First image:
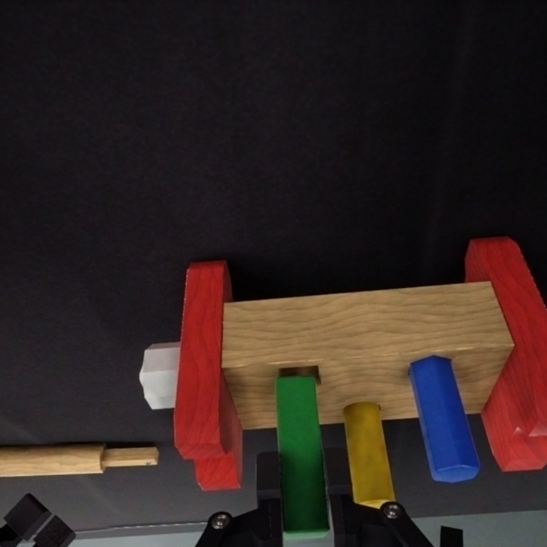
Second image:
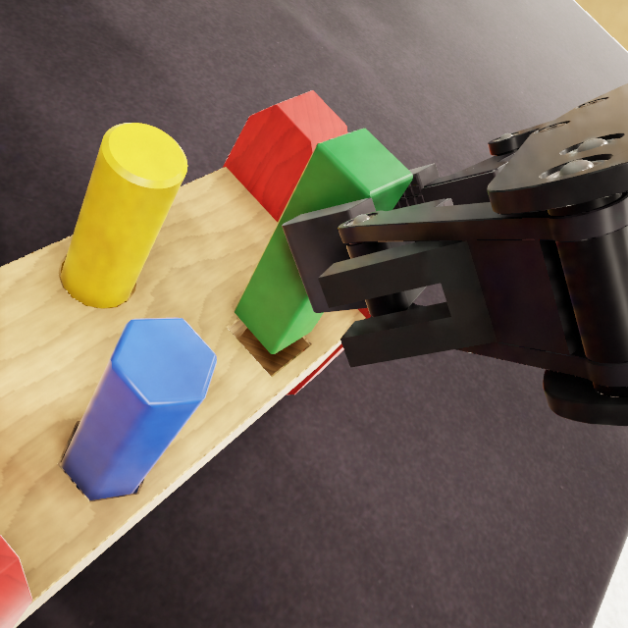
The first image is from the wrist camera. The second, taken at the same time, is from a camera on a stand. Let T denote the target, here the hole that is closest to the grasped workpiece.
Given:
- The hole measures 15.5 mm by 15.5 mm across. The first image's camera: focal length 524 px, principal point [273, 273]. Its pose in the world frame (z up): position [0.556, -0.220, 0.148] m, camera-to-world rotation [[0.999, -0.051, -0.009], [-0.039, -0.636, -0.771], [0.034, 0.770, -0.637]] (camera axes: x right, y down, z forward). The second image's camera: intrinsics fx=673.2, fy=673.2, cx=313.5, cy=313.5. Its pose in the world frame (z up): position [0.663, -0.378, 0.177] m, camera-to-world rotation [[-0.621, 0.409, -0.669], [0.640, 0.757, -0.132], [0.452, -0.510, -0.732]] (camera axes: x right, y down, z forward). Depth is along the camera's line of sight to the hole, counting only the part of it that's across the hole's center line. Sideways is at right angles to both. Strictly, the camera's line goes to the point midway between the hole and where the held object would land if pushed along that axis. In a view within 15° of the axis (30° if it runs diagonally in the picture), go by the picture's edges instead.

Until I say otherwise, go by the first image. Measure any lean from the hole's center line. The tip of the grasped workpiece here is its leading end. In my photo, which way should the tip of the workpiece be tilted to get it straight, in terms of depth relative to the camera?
Away from the camera
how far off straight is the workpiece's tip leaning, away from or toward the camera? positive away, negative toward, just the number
-5.9°
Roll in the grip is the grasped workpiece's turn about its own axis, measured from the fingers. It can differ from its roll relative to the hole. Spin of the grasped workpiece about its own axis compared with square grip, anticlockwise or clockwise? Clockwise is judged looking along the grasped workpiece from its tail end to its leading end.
clockwise
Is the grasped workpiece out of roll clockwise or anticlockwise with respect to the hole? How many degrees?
clockwise, 5.4°
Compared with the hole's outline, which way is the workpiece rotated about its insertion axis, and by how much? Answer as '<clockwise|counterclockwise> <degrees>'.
clockwise 5.4
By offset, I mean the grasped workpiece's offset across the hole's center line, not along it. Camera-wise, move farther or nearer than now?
Nearer
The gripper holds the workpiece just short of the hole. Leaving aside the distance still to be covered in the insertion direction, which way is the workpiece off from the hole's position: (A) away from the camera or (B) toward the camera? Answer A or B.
A
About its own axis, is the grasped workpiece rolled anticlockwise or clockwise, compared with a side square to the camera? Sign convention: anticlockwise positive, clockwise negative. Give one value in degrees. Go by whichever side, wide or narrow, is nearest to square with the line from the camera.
-3.9
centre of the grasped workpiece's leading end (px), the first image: [294, 382]
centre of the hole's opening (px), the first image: [300, 377]
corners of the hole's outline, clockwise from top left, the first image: [278, 368], [319, 365], [320, 384], [281, 387]
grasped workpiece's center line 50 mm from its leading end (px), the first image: [305, 522]
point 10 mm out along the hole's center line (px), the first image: [301, 400]
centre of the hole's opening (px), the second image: [270, 335]
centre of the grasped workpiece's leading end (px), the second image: [272, 322]
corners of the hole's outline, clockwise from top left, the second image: [227, 327], [269, 298], [310, 344], [271, 375]
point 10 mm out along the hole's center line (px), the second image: [287, 315]
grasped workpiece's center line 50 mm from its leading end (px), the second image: [358, 173]
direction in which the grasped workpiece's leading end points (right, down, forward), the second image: [-0.38, 0.58, 0.72]
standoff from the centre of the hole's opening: 1 mm
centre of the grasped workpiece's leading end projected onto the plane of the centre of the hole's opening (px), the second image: [270, 324]
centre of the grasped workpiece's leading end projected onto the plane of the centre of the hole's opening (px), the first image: [294, 380]
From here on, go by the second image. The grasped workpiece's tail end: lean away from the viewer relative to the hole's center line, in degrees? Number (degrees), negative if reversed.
0.7
